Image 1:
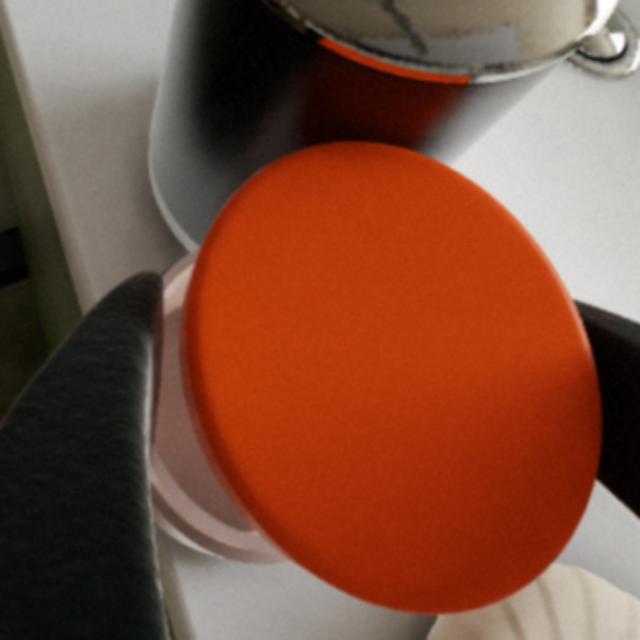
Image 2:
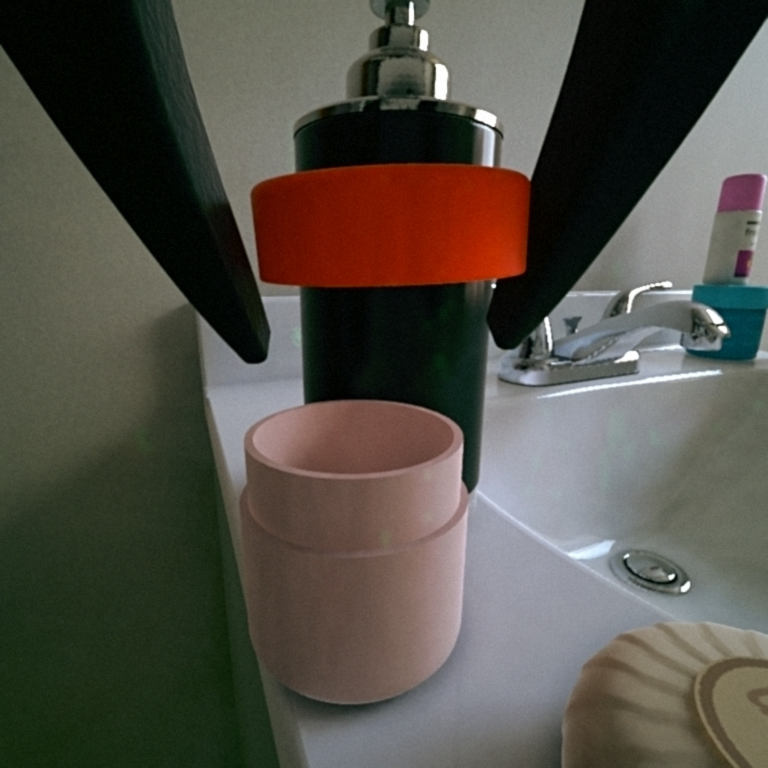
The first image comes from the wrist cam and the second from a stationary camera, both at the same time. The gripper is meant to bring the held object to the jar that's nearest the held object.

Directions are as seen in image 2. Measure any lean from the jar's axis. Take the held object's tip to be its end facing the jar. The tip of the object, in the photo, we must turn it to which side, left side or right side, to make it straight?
left
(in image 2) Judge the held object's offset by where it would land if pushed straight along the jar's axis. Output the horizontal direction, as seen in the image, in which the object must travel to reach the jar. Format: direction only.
left
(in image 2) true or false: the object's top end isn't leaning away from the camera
true
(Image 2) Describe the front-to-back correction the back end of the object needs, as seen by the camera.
Leaning away from the camera
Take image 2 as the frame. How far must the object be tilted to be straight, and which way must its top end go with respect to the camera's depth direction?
3.0 degrees, top end away from the camera
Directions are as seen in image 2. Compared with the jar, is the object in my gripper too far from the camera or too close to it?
It's too close to the camera.
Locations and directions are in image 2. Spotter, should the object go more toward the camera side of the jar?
No
